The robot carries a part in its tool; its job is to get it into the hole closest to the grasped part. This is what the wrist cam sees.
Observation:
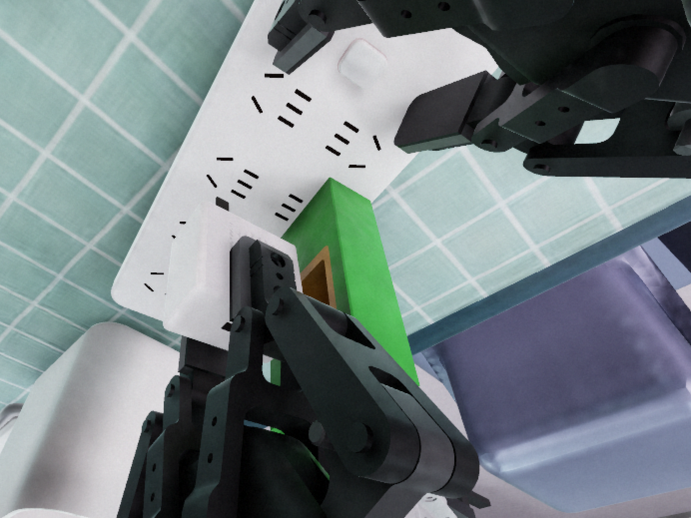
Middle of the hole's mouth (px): (306, 322)
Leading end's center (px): (283, 303)
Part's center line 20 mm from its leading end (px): (243, 286)
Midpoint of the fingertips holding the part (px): (234, 289)
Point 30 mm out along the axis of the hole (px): (239, 293)
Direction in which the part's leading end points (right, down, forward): [0.81, 0.34, 0.47]
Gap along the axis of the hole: 4 mm
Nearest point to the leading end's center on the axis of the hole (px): (297, 318)
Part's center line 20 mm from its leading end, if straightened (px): (242, 285)
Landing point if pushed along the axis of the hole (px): (291, 307)
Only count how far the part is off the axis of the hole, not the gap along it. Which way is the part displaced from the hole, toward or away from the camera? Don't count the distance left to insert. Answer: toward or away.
away
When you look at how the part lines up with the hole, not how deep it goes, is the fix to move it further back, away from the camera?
No
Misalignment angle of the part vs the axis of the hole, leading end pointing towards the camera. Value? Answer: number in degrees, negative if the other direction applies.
-7
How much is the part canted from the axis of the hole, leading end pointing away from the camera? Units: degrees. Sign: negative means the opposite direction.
7
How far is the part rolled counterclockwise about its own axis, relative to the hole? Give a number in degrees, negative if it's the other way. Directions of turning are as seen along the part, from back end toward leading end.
0
